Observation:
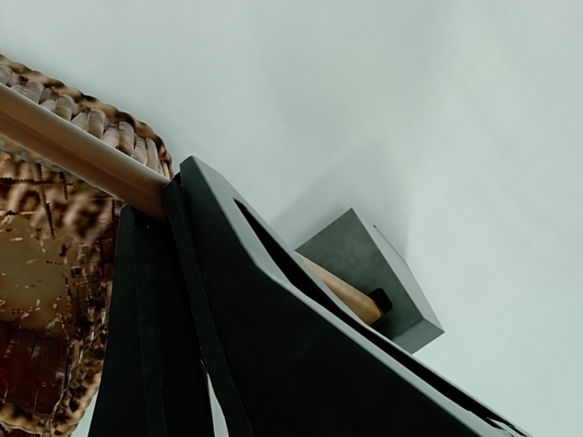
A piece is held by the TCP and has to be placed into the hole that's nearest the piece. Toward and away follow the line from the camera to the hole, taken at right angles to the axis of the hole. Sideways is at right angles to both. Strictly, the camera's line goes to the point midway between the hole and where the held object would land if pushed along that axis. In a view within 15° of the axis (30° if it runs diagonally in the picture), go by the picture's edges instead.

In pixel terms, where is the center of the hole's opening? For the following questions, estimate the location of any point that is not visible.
(376, 303)

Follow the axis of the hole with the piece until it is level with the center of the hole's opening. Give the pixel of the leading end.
(375, 318)

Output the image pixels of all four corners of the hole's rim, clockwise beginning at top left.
(359, 300), (380, 285), (394, 307), (372, 322)

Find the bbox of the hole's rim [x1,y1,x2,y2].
[359, 285, 394, 322]

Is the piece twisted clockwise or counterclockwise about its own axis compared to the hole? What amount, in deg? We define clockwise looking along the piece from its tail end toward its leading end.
Counterclockwise, 2°

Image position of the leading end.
(371, 316)

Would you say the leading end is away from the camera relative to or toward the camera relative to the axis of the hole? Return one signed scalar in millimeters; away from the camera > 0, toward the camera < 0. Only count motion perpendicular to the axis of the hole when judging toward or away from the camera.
-2

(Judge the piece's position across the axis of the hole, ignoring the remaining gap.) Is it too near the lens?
Yes

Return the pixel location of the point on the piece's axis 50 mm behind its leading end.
(302, 278)

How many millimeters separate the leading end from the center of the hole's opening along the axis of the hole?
3 mm

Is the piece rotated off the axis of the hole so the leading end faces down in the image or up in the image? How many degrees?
0°

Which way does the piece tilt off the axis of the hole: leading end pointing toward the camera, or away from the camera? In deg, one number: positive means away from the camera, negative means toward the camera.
1
